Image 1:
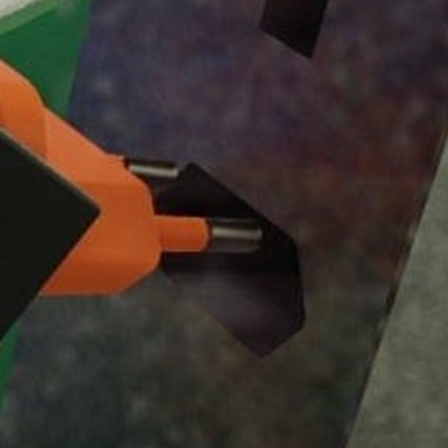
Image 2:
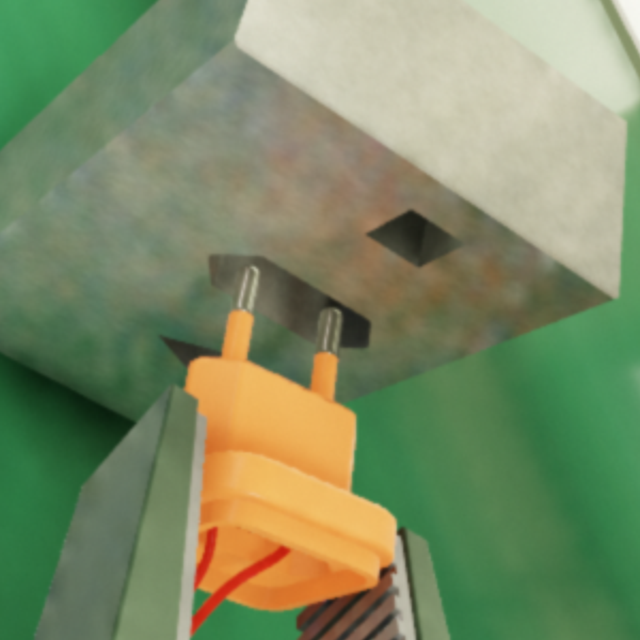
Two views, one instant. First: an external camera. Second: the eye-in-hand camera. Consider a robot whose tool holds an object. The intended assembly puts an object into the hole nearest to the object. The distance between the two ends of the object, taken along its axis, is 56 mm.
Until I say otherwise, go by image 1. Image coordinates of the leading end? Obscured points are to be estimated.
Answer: [212, 204]
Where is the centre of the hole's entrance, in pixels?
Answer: [225, 257]
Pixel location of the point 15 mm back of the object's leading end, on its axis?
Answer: [114, 200]
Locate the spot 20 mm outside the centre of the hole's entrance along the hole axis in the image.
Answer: [83, 257]
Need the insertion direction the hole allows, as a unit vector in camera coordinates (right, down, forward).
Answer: [0.78, -0.04, 0.62]
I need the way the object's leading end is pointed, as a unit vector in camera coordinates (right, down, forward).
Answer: [0.72, -0.03, 0.69]
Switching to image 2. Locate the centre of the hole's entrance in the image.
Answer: [290, 302]
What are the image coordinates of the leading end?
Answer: [291, 290]
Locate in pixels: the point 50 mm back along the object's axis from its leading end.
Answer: [245, 598]
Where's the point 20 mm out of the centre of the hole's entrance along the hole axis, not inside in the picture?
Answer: [263, 408]
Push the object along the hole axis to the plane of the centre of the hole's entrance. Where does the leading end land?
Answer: [293, 283]
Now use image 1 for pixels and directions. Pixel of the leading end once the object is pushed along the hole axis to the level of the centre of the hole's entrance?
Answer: [221, 204]
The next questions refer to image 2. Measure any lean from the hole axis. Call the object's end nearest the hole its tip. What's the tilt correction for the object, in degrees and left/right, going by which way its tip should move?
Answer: 5.3° right
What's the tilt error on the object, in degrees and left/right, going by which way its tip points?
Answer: 5.3° left
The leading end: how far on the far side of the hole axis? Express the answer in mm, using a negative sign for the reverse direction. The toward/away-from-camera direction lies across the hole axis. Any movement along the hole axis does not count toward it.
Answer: -6.6
